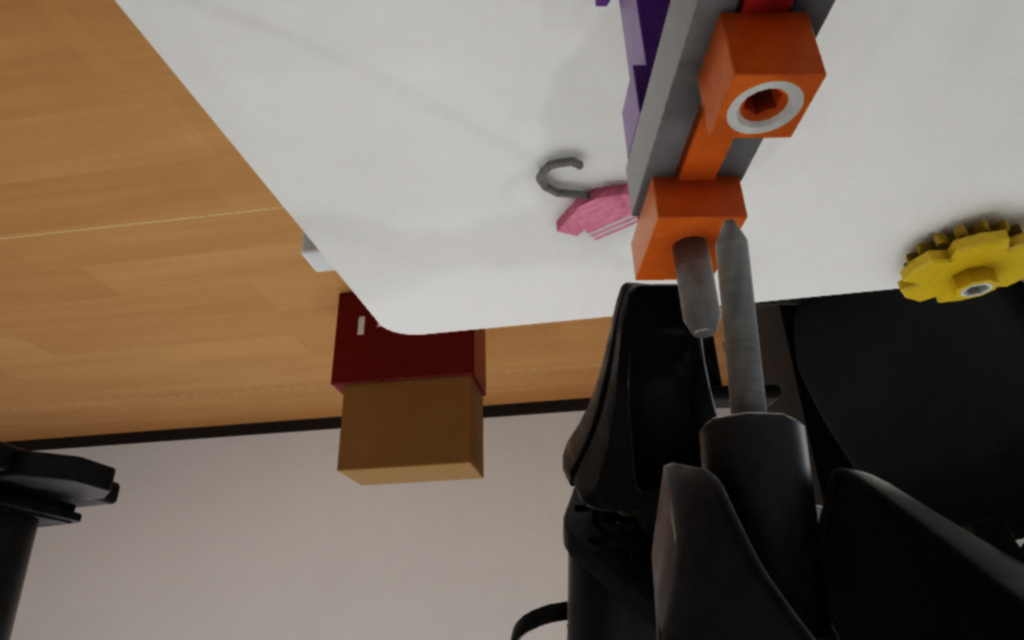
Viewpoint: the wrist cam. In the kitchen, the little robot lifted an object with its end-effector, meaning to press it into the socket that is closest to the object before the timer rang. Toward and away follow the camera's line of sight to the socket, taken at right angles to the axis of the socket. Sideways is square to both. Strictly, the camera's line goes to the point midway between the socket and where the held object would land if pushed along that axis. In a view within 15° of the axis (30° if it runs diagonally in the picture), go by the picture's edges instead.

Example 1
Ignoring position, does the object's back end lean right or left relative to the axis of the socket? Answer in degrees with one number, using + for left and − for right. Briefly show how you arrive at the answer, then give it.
Leading end at (729, 220)
50 mm back along its center line: (755, 481)
If it were straight, that would be at (780, 478)
The difference has a component of 26.0 px left
At about 6.4 px/mm, that's 26.0 / 6.4 = 4.1 mm
Its back end leans asin(4.1 / 50) = 5° that way, so its leading end points right
So: 5
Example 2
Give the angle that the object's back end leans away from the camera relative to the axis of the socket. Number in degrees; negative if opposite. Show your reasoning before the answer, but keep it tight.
Leading end at (729, 220)
50 mm back along its center line: (755, 481)
If it were straight, that would be at (780, 478)
The difference has a component of 2.1 px farther from the camera
At about 1.3 px/mm, that's 2.1 / 1.3 = 1.6 mm
Its back end leans asin(1.6 / 50) = 2° that way, so its leading end points closer to the camera
So: 2
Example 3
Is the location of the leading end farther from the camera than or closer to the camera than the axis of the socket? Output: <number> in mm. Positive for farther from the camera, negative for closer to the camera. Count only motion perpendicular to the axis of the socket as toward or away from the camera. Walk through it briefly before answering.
Leading end at (729, 220), socket at (764, 108)
Gap along the axis ≈ 23.6 mm
Pushed straight in, it lands at (710, 127)
Its miss has a component of 1.7 px farther from the camera
Scale that way ≈ 3.13 px/mm
Offset = 1.7 / 3.13 = 0.5 mm
So: 0.5
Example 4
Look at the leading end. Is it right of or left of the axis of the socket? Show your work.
Leading end at (729, 220), socket at (764, 108)
Gap along the axis ≈ 23.6 mm
Pushed straight in, it lands at (710, 127)
Its miss has a component of 57.2 px left
Scale that way ≈ 5.21 px/mm
Offset = 57.2 / 5.21 = 11.0 mm
So: Left
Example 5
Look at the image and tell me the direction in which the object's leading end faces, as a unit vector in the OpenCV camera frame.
[0.03, -0.93, 0.38]
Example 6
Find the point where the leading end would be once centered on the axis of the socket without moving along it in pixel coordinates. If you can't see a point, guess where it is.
(788, 204)
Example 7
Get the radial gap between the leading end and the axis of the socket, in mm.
11.0 mm
